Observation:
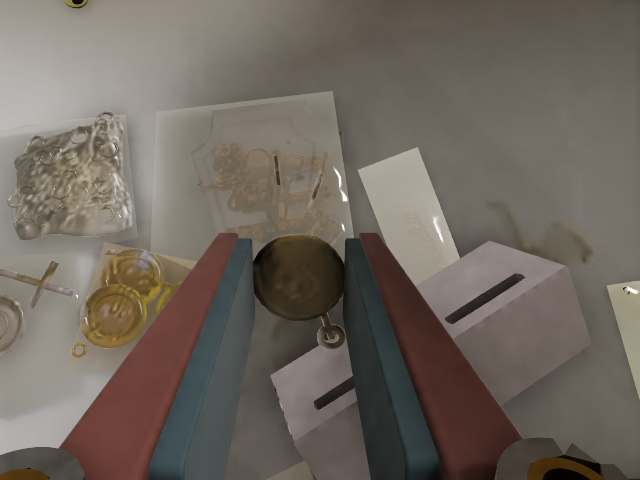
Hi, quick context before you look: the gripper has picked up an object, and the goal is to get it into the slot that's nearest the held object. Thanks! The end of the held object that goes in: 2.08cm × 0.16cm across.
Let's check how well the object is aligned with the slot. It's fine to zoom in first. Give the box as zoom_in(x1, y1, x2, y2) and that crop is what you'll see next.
zoom_in(190, 210, 440, 460)
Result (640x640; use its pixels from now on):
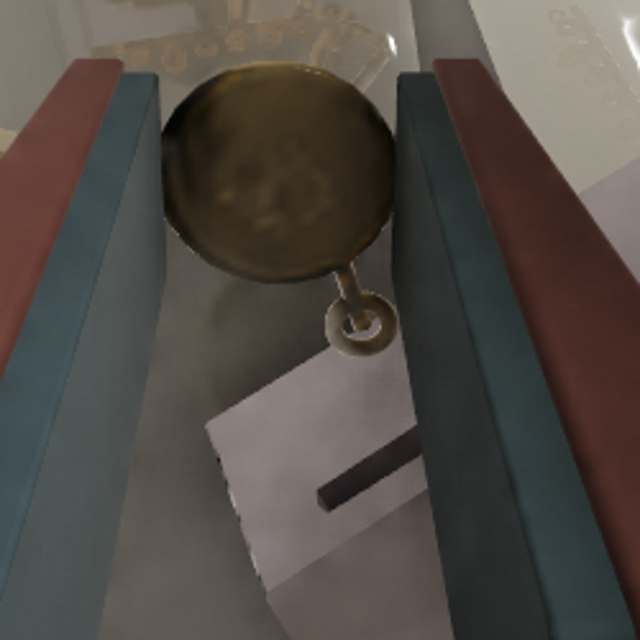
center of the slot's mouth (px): (425, 435)
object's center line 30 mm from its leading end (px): (229, 88)
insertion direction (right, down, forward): [0.43, 0.84, 0.32]
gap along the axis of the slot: 0.85 cm
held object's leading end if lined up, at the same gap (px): (387, 366)
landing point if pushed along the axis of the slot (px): (413, 420)

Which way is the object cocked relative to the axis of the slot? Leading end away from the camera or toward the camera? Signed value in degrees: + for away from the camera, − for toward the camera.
4

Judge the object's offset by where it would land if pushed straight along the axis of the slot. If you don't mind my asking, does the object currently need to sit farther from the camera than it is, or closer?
closer

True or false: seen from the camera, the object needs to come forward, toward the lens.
True

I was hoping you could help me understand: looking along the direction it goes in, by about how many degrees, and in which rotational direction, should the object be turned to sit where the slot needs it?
17° counterclockwise

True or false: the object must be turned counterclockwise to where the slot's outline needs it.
True
